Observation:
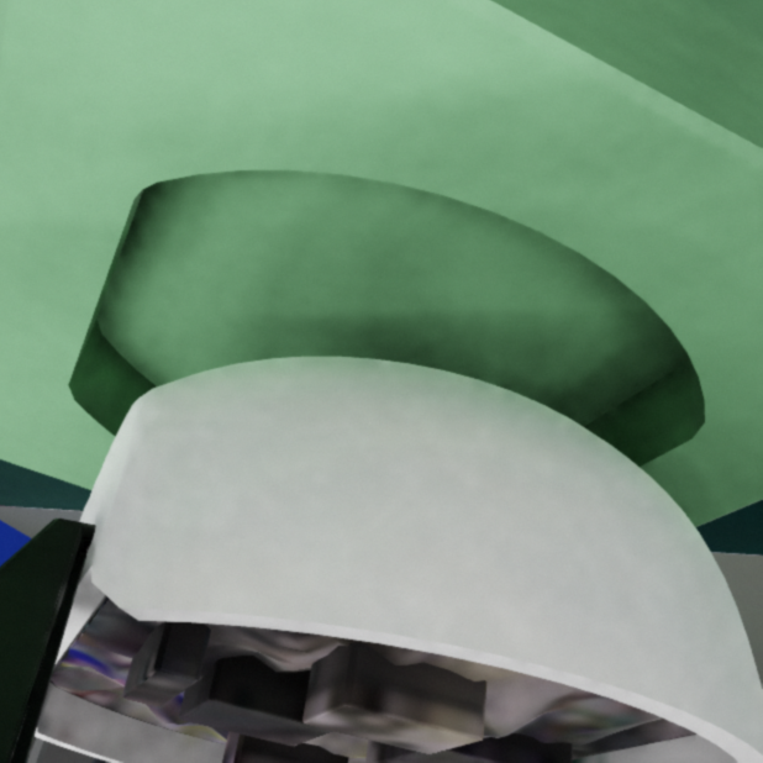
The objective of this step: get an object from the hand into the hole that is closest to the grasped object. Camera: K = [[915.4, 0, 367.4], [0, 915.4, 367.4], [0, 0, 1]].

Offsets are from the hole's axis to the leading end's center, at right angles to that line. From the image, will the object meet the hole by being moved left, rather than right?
Yes

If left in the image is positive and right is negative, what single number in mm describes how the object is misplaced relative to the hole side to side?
-4.6 mm

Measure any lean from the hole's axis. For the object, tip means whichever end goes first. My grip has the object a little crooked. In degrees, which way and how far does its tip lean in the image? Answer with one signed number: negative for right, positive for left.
2.6°

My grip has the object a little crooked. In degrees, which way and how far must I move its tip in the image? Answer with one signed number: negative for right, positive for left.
-2.6°

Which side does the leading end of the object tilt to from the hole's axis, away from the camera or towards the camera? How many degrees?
Away, 1.0°

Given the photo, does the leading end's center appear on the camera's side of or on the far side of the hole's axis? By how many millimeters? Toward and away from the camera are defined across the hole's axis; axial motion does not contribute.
Far side, 0.2 mm

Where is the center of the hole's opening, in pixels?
[356, 410]

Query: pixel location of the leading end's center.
[377, 498]

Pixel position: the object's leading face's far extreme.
[355, 587]

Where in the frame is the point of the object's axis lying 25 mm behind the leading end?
[346, 716]

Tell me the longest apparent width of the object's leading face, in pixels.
536 px

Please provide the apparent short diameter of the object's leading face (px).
240 px

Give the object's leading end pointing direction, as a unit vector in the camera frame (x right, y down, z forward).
[0.14, -0.82, 0.55]

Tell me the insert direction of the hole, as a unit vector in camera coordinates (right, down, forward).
[0.18, -0.83, 0.54]

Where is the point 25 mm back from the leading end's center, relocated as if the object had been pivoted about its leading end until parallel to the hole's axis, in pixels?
[335, 715]

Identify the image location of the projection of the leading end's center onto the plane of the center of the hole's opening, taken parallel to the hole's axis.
[393, 418]
